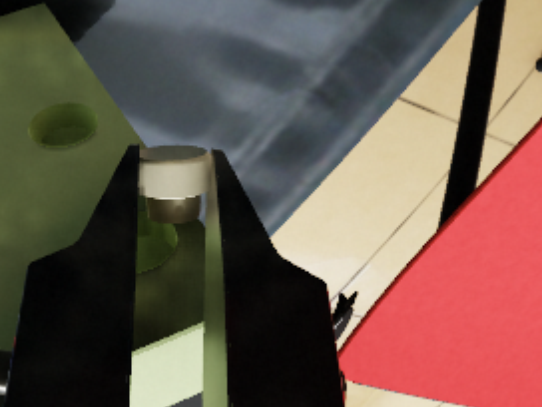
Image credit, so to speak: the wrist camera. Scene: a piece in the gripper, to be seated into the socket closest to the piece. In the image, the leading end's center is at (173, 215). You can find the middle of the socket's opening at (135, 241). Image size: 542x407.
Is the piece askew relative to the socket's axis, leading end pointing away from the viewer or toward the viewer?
toward
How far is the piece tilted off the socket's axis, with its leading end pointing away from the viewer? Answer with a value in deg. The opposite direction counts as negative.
-28
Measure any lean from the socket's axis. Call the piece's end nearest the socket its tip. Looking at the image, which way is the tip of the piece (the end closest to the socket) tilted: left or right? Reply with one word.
left
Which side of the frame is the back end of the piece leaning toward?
Right
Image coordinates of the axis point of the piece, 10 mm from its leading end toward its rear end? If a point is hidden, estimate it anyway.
(171, 152)
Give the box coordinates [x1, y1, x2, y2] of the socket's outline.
[93, 211, 177, 272]
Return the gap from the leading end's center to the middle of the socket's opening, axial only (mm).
5.6 mm
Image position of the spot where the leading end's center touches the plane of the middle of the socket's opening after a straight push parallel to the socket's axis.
(177, 240)
